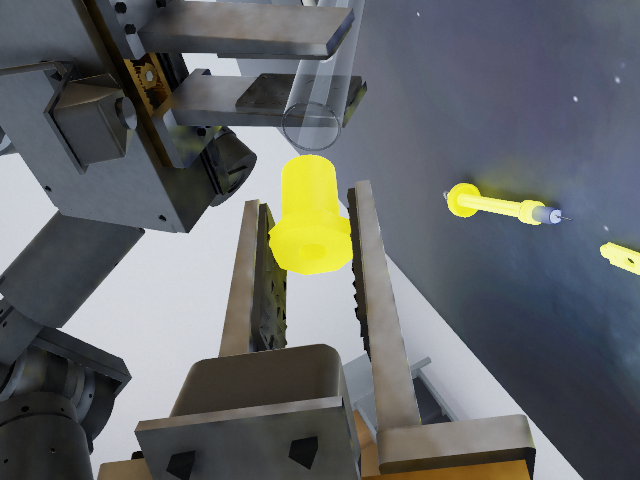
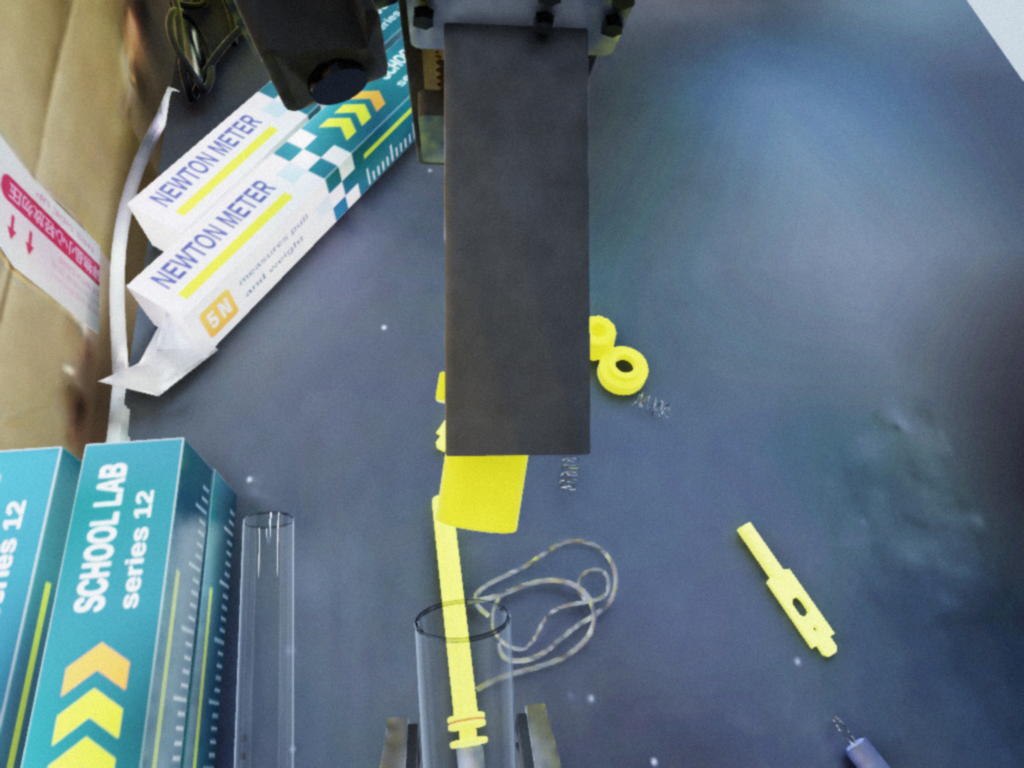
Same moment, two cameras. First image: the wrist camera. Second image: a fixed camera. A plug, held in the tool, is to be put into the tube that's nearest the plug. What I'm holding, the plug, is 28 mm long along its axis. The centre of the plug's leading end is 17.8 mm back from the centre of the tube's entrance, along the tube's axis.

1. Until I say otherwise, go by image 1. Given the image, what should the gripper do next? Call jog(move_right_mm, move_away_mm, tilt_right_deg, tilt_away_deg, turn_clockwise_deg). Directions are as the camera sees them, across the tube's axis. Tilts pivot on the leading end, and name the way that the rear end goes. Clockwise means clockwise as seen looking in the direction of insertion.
jog(-2.4, -2.8, -13, -7, 0)
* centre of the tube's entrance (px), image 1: [310, 127]
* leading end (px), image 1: [308, 172]
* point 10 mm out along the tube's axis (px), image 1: [306, 147]
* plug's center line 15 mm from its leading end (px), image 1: [310, 212]
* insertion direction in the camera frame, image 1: [0.13, -0.71, 0.69]
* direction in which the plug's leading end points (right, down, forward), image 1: [-0.06, -0.82, 0.57]
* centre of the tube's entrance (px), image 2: [462, 617]
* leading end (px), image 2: [476, 525]
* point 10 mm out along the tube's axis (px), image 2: [459, 567]
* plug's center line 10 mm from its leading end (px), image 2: [483, 474]
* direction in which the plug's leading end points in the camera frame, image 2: [-0.15, 0.99, -0.09]
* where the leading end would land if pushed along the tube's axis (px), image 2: [480, 613]
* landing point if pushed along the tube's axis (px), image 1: [316, 136]
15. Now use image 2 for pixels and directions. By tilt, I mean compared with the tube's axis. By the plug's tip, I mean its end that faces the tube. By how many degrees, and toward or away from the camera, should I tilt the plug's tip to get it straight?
9 degrees, away from the camera.
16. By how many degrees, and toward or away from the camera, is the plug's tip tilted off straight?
9 degrees, toward the camera.
